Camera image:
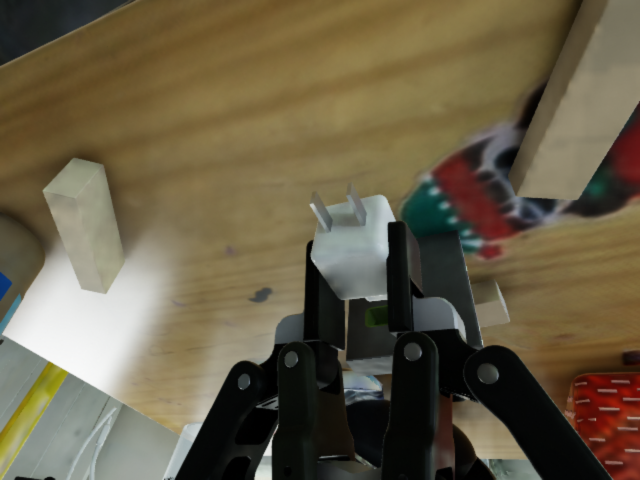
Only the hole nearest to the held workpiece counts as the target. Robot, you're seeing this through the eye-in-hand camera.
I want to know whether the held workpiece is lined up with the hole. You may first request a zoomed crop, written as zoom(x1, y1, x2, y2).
zoom(300, 170, 480, 350)
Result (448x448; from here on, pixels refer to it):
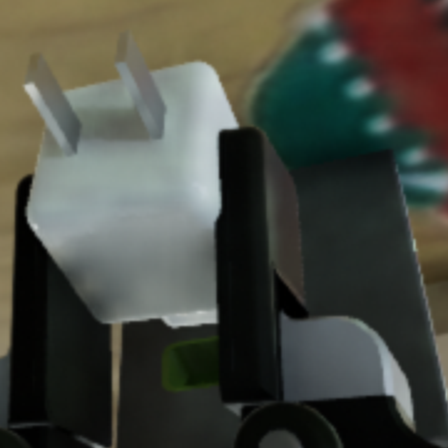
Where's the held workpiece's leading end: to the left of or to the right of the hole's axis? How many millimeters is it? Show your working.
Leading end at [210, 307], hole at [210, 361]
Gap along the axis ≈ 17.0 mm
Pushed straight in, it lands at [238, 362]
Its miss has a component of 24.1 px to the right
Scale that way ≈ 5.61 px/mm
Offset = 24.1 / 5.61 = 4.3 mm
Final answer: 4.3 mm right
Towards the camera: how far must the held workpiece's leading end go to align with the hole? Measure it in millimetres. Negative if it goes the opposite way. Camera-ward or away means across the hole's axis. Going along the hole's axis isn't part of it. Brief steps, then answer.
Leading end at [210, 307], hole at [210, 361]
Gap along the axis ≈ 17.0 mm
Pushed straight in, it lands at [238, 362]
Its miss has a component of 13.2 px nearer to the camera
Scale that way ≈ 4.69 px/mm
Offset = 13.2 / 4.69 = 2.8 mm
Final answer: -2.8
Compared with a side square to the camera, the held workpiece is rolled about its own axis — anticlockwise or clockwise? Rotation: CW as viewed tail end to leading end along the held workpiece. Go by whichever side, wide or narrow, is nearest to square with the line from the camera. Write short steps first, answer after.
Across its leading end, its midline runs from [168, 312] to [254, 302]
Square to the camera, that would run from [170, 328] to [250, 286]
So it's rolled about 25° clockwise
Final answer: clockwise
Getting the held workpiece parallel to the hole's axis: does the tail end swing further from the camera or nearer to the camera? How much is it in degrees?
0°
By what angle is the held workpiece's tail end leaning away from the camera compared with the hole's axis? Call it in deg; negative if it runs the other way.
0
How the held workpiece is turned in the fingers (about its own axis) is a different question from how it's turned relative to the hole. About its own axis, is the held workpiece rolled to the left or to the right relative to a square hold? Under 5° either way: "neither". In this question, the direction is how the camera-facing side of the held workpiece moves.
neither
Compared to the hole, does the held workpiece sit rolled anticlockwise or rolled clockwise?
clockwise
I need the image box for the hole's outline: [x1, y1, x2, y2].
[167, 333, 256, 389]
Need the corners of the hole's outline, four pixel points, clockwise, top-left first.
[168, 347], [253, 333], [256, 377], [167, 389]
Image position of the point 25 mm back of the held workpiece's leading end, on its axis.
[160, 213]
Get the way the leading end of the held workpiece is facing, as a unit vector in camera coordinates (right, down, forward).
[0.41, 0.65, 0.64]
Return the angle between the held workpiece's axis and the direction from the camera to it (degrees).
38
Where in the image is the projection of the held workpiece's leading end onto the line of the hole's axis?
[181, 307]
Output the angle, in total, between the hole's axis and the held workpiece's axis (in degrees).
1
